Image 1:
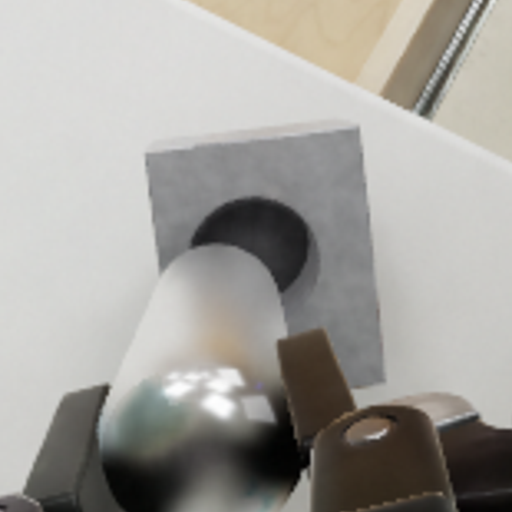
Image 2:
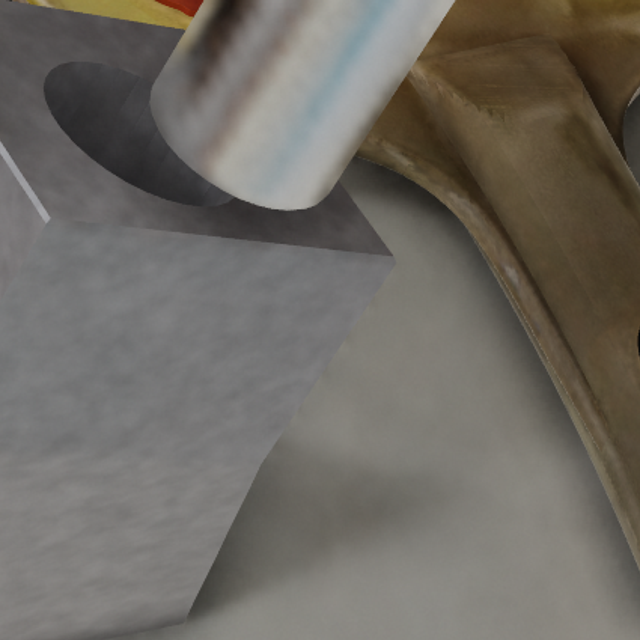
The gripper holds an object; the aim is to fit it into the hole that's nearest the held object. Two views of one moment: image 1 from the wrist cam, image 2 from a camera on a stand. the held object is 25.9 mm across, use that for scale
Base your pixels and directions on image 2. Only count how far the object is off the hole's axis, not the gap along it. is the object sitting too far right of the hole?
yes
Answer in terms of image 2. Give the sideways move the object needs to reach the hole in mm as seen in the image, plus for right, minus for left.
-11 mm
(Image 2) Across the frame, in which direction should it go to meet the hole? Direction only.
left
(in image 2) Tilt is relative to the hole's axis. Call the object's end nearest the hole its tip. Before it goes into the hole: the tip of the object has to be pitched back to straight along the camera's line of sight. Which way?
Toward the lens
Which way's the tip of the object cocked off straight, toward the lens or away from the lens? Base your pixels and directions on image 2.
Away
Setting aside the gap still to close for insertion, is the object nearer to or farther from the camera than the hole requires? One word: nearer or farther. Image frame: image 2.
nearer
